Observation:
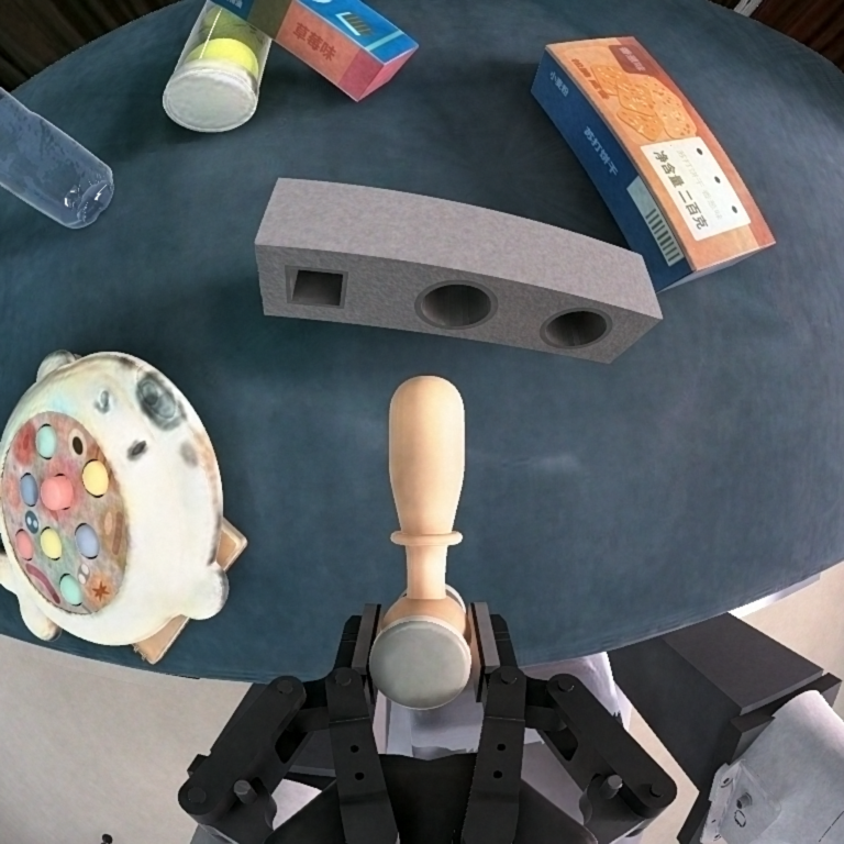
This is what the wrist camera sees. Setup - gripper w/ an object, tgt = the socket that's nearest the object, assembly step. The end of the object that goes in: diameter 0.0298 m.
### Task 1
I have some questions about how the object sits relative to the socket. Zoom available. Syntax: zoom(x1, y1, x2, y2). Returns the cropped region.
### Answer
zoom(200, 170, 660, 630)
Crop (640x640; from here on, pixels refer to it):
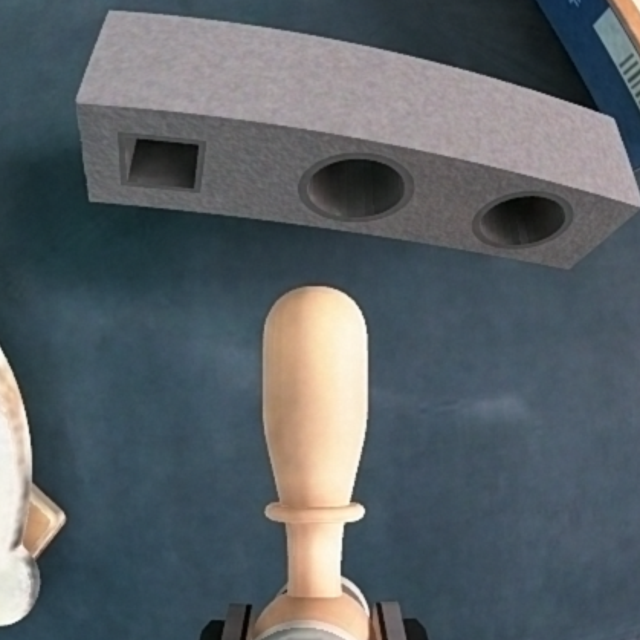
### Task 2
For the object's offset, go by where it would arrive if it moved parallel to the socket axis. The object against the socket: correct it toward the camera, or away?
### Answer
toward the camera
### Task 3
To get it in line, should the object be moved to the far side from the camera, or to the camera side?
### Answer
To the camera side, 6 mm.
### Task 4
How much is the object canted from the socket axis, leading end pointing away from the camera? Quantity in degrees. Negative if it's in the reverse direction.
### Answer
-11.5
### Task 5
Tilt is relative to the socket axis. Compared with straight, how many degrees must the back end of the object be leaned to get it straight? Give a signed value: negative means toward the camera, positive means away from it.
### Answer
-11.5°
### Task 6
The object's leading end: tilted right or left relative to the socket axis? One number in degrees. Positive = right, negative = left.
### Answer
0.0
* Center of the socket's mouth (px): (356,190)
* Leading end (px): (315,289)
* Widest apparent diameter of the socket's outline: 98 px
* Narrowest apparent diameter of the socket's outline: 58 px
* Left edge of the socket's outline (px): (307,190)
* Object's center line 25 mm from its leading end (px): (315,373)
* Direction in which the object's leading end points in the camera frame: [0.00, -0.98, 0.17]
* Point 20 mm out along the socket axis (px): (358,244)
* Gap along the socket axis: 0.032 m
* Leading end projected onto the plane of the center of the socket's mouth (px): (316,201)
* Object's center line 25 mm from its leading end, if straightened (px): (314,369)
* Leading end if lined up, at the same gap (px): (359,279)
